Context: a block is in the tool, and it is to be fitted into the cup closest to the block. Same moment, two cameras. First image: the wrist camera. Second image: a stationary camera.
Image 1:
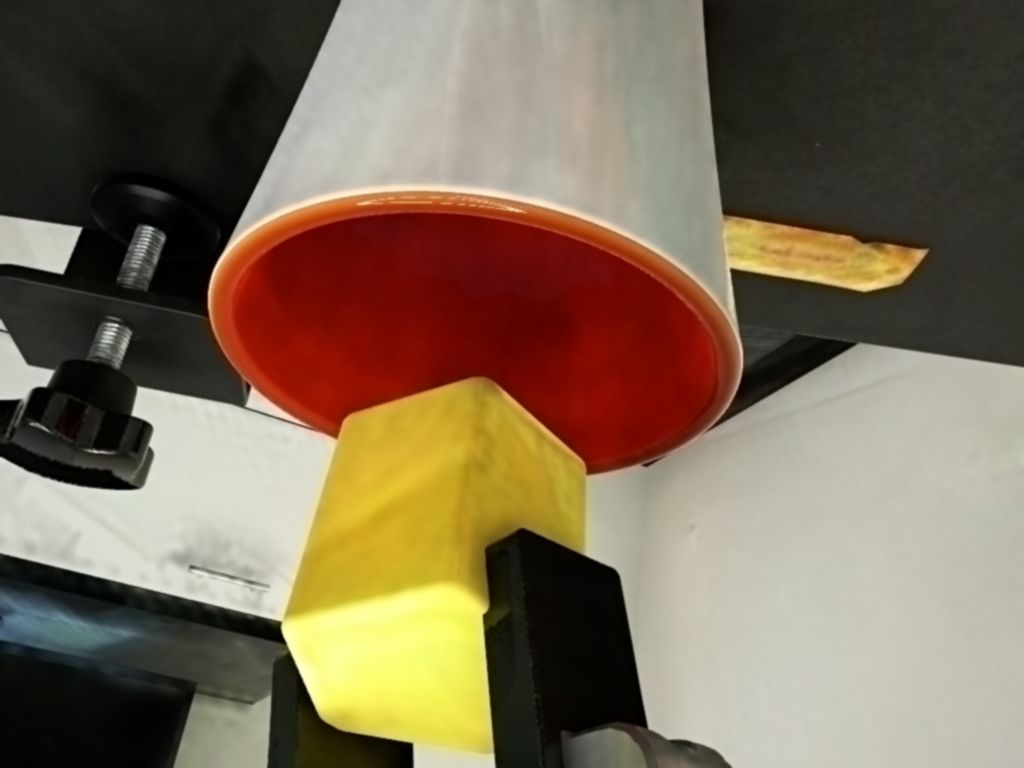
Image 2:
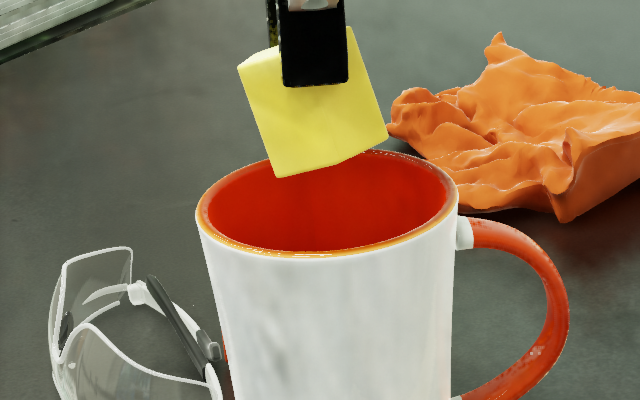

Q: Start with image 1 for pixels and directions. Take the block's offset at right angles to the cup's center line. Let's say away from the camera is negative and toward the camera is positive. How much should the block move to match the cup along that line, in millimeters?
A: +4 mm
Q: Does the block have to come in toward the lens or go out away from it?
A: in
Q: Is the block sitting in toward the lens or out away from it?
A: out
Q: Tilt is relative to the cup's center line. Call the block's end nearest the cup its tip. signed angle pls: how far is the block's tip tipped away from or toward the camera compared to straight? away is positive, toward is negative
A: +20°
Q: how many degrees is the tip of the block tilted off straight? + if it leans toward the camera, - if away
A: -20°
